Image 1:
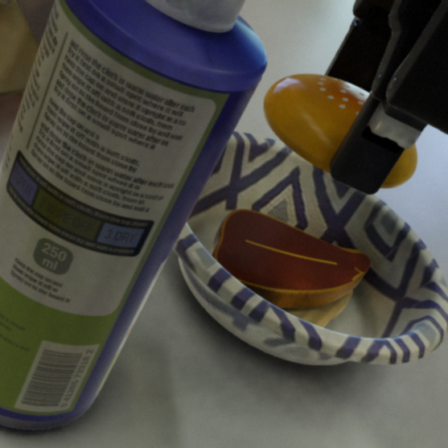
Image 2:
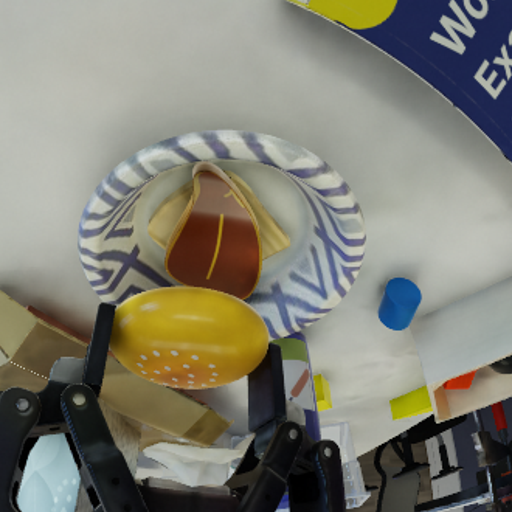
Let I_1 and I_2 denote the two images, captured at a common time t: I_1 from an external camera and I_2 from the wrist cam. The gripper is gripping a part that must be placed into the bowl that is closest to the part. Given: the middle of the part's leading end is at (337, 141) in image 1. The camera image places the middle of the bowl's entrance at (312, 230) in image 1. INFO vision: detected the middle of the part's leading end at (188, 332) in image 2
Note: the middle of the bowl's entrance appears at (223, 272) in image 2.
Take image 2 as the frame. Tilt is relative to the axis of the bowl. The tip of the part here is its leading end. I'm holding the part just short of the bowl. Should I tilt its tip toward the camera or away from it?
Away from the camera.
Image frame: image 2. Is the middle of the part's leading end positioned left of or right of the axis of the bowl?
Left
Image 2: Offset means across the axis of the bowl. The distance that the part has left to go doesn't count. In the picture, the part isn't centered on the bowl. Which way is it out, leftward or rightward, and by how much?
Leftward, 17.2 mm
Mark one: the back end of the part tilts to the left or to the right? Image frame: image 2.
left
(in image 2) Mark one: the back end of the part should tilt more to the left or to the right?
right
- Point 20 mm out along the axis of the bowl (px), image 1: (334, 196)
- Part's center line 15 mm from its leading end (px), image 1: (351, 112)
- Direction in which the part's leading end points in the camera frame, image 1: [-0.44, 0.72, 0.54]
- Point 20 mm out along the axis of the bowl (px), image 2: (225, 302)
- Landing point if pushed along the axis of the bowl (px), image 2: (189, 272)
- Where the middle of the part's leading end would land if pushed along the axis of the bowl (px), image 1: (298, 206)
